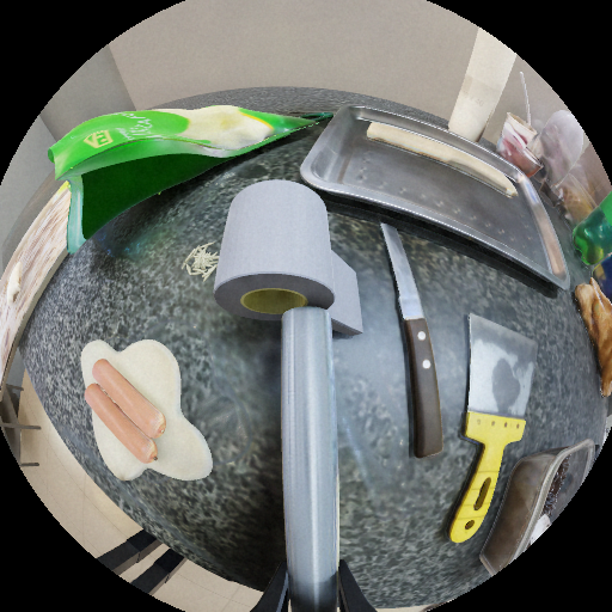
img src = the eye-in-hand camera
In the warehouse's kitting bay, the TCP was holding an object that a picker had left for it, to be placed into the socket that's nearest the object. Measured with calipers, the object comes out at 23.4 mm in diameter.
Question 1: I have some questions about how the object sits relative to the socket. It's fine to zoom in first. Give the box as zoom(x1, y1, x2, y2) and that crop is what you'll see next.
zoom(220, 240, 470, 490)
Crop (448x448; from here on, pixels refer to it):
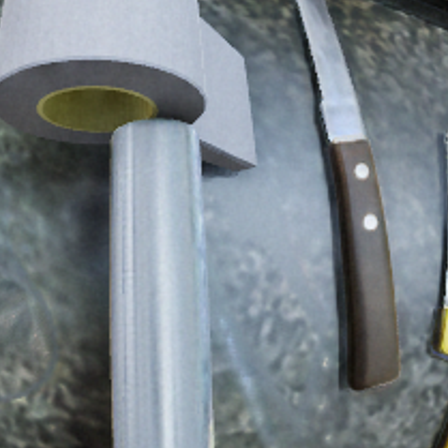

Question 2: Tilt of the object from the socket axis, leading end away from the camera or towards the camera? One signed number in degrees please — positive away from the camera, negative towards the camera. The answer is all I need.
5

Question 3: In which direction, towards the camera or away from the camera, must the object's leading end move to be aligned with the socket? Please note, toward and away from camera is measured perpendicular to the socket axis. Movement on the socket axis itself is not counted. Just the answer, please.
Towards

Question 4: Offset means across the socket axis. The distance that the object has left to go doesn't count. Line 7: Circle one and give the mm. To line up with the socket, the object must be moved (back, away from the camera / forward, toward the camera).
Forward, toward the camera, 6.3 mm

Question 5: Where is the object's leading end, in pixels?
(155, 137)

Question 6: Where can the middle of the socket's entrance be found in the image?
(97, 112)

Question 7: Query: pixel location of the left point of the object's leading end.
(111, 136)

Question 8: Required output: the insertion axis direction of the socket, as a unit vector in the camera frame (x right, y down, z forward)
[-0.03, -0.93, 0.36]

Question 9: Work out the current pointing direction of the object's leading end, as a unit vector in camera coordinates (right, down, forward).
[-0.02, -0.90, 0.44]

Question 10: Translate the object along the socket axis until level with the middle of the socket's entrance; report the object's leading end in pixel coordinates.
(154, 120)

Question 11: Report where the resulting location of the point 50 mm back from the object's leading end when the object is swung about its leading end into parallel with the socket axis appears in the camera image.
(160, 328)
